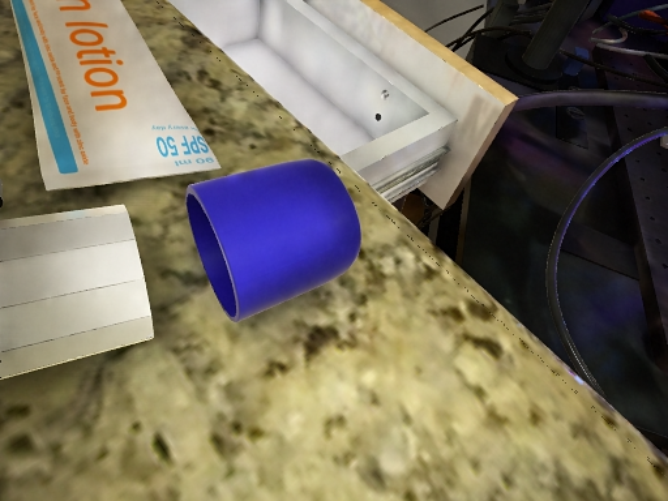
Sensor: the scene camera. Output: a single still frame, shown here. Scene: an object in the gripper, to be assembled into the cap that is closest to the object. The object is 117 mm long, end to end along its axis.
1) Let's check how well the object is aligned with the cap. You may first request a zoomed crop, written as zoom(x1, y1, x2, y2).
zoom(0, 40, 390, 430)
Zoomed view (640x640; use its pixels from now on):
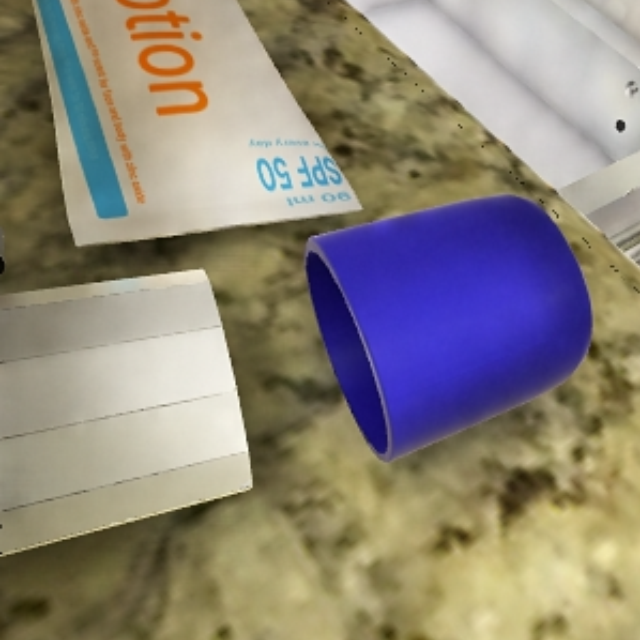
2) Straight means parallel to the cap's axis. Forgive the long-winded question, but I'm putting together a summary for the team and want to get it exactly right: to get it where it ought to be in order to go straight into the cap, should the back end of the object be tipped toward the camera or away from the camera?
Away
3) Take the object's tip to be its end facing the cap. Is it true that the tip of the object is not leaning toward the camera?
Yes
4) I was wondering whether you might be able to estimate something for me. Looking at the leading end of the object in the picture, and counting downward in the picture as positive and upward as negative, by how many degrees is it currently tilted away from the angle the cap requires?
+7.1°
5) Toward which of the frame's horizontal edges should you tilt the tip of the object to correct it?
Toward the top edge
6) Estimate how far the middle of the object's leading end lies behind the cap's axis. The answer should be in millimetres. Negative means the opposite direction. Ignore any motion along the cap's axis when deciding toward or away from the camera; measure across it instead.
-3
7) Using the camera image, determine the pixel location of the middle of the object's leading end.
[227, 381]
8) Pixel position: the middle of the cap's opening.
[346, 354]
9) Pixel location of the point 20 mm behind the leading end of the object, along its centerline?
[64, 414]
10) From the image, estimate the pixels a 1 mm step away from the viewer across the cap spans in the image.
1.1
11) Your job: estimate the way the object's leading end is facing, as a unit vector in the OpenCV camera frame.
[0.87, -0.20, 0.46]
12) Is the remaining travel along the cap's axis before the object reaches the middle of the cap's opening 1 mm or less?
no
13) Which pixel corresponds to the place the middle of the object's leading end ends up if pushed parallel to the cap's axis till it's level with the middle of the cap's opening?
[345, 342]
